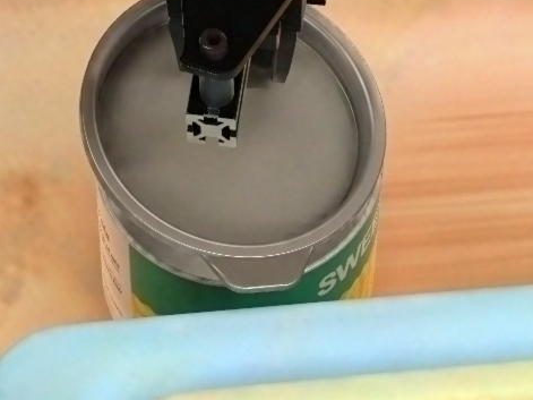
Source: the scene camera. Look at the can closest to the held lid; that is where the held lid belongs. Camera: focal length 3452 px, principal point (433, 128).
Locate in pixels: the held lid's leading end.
(226, 135)
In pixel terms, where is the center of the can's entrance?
(239, 156)
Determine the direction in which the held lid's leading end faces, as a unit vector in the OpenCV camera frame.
[-0.25, 0.45, 0.86]
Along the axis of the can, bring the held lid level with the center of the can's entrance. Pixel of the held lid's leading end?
(226, 195)
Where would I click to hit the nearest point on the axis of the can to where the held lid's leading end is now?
(239, 96)
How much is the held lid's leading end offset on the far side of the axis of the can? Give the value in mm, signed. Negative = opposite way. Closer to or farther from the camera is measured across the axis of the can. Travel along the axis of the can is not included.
-9
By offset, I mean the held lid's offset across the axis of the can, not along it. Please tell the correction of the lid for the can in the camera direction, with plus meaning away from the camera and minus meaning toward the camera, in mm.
+9 mm
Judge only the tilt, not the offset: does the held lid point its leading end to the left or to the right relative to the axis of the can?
left
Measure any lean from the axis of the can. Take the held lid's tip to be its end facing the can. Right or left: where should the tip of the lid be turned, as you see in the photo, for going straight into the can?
right
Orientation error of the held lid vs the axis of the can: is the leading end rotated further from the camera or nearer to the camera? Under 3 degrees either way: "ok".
ok
